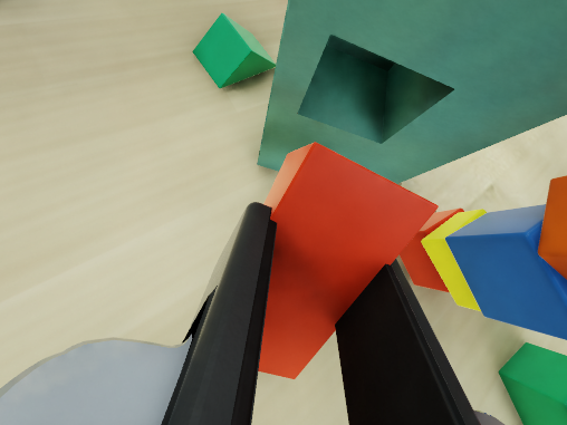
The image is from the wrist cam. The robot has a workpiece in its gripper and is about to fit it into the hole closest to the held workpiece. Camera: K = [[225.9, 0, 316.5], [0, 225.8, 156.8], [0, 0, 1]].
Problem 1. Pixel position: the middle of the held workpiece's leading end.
[349, 174]

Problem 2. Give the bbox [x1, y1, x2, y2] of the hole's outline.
[297, 33, 455, 143]

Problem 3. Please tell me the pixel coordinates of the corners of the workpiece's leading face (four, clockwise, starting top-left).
[287, 152], [314, 140], [439, 205], [368, 192]

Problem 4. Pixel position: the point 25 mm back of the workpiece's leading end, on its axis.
[308, 272]

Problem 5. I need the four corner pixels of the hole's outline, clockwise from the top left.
[330, 33], [455, 89], [381, 143], [297, 113]

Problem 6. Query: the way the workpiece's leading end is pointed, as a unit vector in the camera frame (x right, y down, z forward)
[0.40, -0.90, 0.17]

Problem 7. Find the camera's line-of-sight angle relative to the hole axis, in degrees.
50.1

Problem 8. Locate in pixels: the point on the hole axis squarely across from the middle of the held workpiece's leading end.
[353, 168]

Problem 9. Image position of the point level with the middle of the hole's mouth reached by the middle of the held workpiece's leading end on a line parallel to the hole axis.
[359, 112]

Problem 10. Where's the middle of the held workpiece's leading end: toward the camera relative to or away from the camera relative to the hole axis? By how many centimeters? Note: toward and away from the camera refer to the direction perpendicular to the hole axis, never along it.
0.38 cm away

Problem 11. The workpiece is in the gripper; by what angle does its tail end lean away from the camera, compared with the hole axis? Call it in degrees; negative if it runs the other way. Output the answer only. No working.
12.9

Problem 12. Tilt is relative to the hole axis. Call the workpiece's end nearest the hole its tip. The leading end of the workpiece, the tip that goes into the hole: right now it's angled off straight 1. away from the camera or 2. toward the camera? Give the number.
2

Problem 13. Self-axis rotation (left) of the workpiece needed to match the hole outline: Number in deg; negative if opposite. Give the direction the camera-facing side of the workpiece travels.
5.0

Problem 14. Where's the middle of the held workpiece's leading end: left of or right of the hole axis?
Left

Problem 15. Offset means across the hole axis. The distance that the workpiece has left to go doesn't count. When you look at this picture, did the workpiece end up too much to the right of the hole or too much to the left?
left

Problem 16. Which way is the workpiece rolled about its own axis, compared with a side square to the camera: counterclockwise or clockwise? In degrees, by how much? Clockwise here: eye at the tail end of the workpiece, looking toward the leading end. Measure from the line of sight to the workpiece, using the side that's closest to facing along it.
23.2° clockwise
